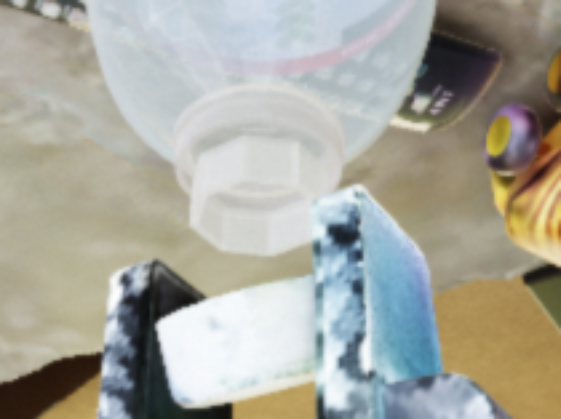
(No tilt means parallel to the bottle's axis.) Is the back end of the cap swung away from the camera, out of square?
Yes

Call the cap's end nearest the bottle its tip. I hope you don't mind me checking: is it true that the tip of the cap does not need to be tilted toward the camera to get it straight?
Yes

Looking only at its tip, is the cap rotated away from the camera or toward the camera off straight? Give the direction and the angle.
Toward the camera, 24°

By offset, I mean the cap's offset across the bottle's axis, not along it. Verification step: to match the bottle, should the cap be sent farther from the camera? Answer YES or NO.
YES

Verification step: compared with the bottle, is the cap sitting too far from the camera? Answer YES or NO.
NO

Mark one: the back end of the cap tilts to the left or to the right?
right

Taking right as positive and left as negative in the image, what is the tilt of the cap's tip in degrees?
-14°

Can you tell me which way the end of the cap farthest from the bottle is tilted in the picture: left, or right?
Right
